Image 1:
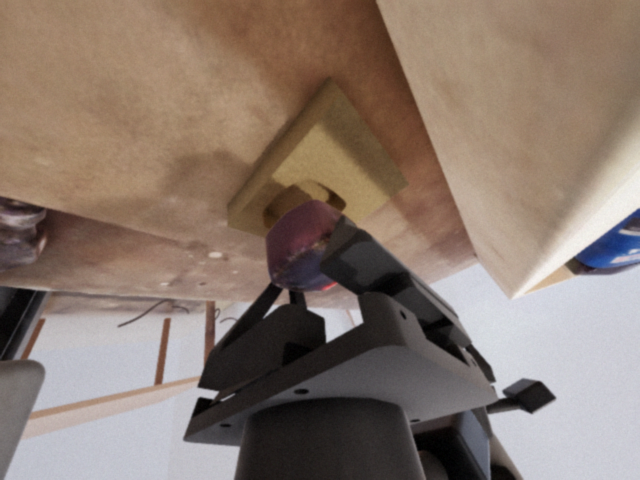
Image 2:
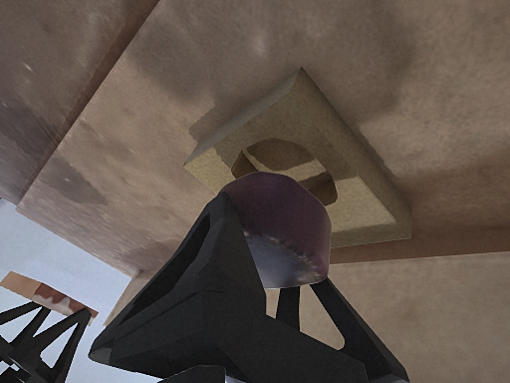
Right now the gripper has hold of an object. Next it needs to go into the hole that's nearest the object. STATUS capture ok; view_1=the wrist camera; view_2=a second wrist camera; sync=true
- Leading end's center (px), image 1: (311, 233)
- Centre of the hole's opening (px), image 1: (305, 213)
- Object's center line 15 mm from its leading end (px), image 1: (316, 247)
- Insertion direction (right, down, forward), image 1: [-0.27, -0.80, 0.53]
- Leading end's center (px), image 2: (271, 210)
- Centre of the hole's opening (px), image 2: (281, 183)
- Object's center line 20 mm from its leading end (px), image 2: (264, 240)
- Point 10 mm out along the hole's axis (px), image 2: (276, 195)
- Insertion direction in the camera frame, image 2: [0.34, -0.75, 0.56]
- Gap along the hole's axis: 22.6 mm
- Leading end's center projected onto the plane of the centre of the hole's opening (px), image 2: (281, 183)
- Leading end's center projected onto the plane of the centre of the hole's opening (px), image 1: (305, 213)
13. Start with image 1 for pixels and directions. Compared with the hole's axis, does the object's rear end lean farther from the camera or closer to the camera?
Closer
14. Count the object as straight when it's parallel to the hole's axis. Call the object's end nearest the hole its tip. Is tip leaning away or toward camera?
away
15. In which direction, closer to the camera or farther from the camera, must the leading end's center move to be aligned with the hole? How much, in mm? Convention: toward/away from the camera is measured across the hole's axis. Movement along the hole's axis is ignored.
0.5 mm farther
